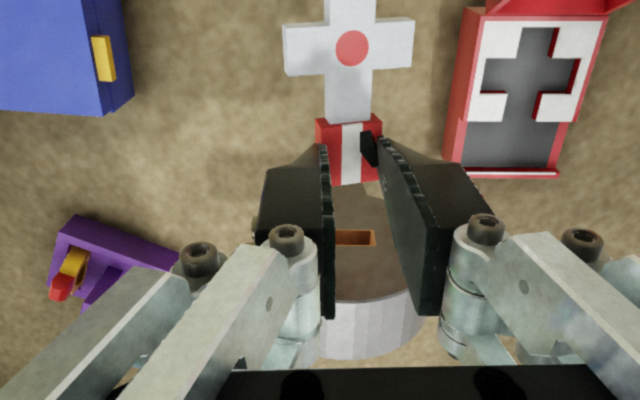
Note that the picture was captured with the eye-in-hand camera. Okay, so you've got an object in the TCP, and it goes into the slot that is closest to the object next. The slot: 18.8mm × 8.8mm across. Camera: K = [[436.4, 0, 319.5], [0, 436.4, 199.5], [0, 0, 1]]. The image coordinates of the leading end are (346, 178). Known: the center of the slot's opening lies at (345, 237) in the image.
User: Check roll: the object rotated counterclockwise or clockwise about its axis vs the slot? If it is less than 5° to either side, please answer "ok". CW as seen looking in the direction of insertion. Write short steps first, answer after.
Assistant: Across its leading end, its midline runs from (318, 182) to (374, 174)
Matched to the slot, that would run from (317, 178) to (376, 178)
So it's rolled about 15° counterclockwise
So: Counterclockwise
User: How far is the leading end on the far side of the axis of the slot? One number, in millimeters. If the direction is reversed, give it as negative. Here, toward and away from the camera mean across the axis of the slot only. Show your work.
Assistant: Leading end at (346, 178), slot at (345, 237)
Gap along the axis ≈ 27.6 mm
Pushed straight in, it lands at (344, 250)
Its miss has a component of 12.9 px toward the camera
Scale that way ≈ 1.71 px/mm
Offset = 12.9 / 1.71 = 7.5 mm
So: -7.5
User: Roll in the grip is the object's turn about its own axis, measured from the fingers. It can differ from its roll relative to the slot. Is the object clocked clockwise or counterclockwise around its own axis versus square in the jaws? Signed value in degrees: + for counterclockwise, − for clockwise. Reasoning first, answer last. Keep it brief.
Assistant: Across its leading end, its midline runs from (318, 182) to (374, 174)
Square in the fingers, that would run from (317, 178) to (376, 178)
So it's rolled about 14° counterclockwise
So: 14
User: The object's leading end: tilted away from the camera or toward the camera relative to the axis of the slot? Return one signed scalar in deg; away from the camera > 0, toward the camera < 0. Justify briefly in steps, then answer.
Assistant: If it were straight, the object would be seen about 62° from end-on
It's seen about 61° from end-on
Its rear end leans 62 - 61 = 1° toward the camera, so its leading end points away from the camera
So: 1
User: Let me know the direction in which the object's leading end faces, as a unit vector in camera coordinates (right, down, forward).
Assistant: [0.01, 0.85, 0.52]
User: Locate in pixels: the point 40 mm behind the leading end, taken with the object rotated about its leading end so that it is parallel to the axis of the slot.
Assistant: (351, 42)
